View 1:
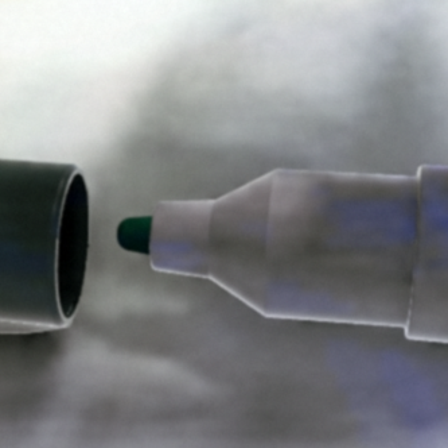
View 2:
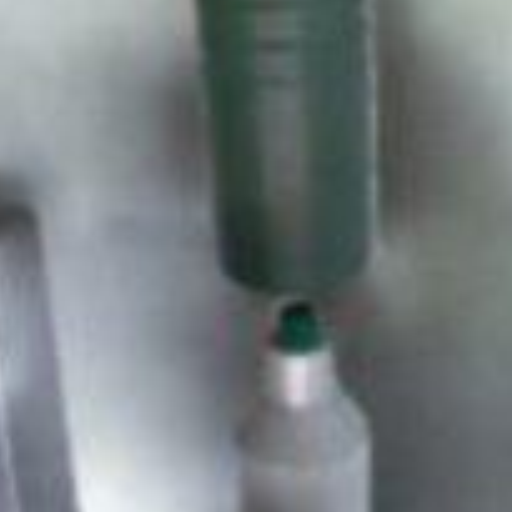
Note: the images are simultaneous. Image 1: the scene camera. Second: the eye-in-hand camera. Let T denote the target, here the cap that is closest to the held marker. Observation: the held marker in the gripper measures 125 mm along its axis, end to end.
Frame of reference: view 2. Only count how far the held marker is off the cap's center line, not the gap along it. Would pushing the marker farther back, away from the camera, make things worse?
No

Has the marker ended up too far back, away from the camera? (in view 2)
No
